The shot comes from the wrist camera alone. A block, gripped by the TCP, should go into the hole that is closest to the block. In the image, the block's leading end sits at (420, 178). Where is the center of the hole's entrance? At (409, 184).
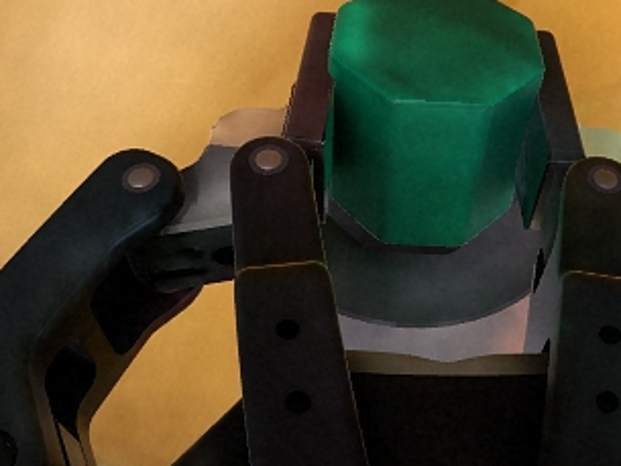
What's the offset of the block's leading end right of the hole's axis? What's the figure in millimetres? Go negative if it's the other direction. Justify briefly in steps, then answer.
Leading end at (420, 178), hole at (409, 184)
Gap along the axis ≈ 4.1 mm
Pushed straight in, it lands at (419, 190)
Its miss has a component of 10.2 px right
Scale that way ≈ 4.59 px/mm
Offset = 10.2 / 4.59 = 2.2 mm
=> 2.2
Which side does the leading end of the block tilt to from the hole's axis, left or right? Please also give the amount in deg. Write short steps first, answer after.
Leading end at (420, 178)
30 mm back along its center line: (433, 67)
If it were straight, that would be at (432, 66)
The difference has a component of 1.5 px right
At about 5.38 px/mm, that's 1.5 / 5.38 = 0.3 mm
Its tail end leans asin(0.3 / 30) = 1° that way, so its leading end points left
=> Left, 1°
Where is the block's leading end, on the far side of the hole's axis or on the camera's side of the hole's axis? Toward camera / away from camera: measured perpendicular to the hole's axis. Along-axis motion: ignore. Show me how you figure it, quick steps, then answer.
Leading end at (420, 178), hole at (409, 184)
Gap along the axis ≈ 4.1 mm
Pushed straight in, it lands at (419, 190)
Its miss has a component of 5.5 px towards the camera
Scale that way ≈ 3.3 px/mm
Offset = 5.5 / 3.3 = 1.7 mm
=> Camera's side
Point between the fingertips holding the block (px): (428, 56)
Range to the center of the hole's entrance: 15.0 cm
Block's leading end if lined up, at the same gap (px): (411, 171)
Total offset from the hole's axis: 2.8 mm
